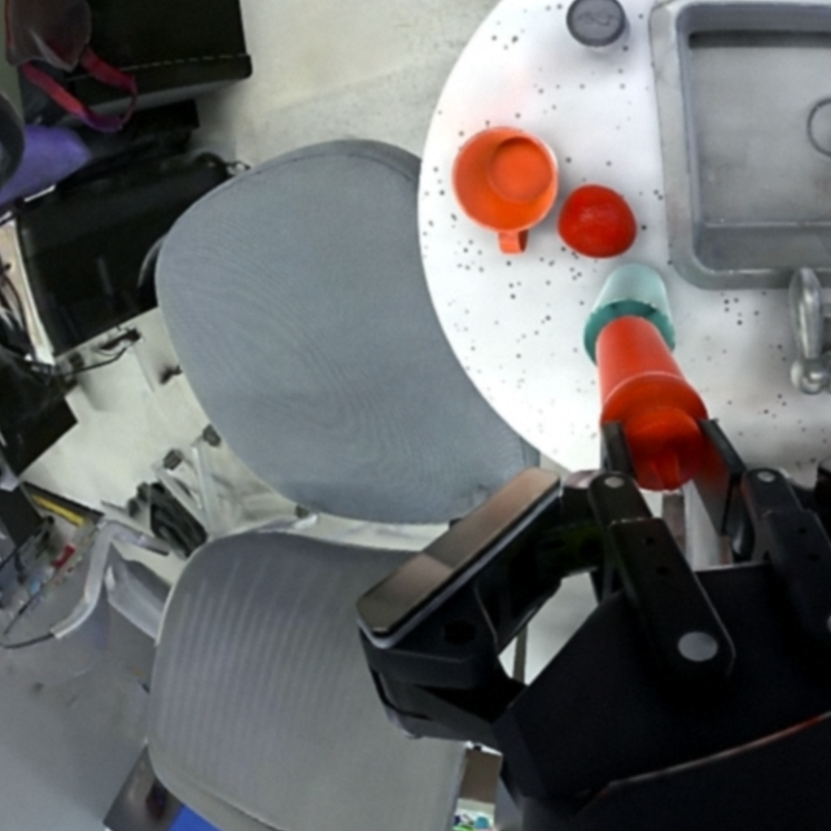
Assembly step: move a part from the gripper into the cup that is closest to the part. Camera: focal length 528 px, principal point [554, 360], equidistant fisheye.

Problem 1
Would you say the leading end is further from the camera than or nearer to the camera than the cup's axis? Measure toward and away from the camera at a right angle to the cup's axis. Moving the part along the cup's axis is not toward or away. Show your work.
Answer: Leading end at [629, 347], cup at [628, 340]
Gap along the axis ≈ 28.4 mm
Pushed straight in, it lands at [632, 320]
Its miss has a component of 20.4 px nearer to the camera
Scale that way ≈ 1.74 px/mm
Offset = 20.4 / 1.74 = 11.7 mm
Final answer: nearer
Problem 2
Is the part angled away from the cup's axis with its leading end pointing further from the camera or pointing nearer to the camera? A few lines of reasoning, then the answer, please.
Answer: Leading end at [629, 347]
50 mm back along its center line: [645, 398]
If it were straight, that would be at [620, 409]
The difference has a component of 12.7 px nearer to the camera
At about 2.18 px/mm, that's 12.7 / 2.18 = 5.8 mm
Its tail end leans asin(5.8 / 50) = 7° that way, so its leading end points further from the camera
Final answer: further
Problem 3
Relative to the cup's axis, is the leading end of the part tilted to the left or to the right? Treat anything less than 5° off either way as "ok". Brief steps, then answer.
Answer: Leading end at [629, 347]
50 mm back along its center line: [645, 398]
If it were straight, that would be at [620, 409]
The difference has a component of 22.4 px to the right
At about 2.64 px/mm, that's 22.4 / 2.64 = 8.5 mm
Its tail end leans asin(8.5 / 50) = 10° that way, so its leading end points to the left
Final answer: left
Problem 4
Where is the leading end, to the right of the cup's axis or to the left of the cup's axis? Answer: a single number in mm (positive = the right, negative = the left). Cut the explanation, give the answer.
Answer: 0.5
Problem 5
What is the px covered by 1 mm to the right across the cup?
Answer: 1.9
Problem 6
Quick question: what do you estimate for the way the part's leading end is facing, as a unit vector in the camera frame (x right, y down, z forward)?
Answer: [0.01, -0.41, 0.91]
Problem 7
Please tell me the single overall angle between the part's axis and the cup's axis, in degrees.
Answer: 12°
